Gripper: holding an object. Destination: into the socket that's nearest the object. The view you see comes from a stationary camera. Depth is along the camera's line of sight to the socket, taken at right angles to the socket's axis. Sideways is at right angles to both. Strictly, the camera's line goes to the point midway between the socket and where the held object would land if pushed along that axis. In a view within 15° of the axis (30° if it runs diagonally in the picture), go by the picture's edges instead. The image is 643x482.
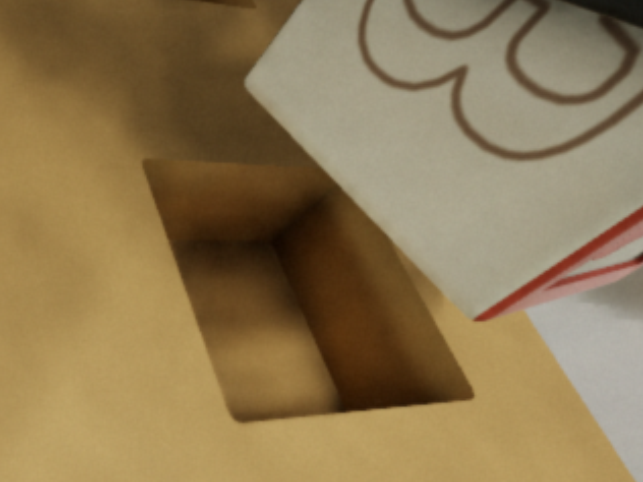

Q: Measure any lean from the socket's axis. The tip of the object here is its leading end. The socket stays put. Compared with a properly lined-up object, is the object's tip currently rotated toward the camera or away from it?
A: The tip is rotated 10° toward the camera.
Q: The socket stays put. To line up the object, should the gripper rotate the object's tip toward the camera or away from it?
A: Rotate the tip 10° away from the camera.
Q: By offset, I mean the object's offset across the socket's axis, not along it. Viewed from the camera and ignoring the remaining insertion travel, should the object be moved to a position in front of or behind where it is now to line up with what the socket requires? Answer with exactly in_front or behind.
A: in_front
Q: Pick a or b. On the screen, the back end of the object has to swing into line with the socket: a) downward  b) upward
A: a
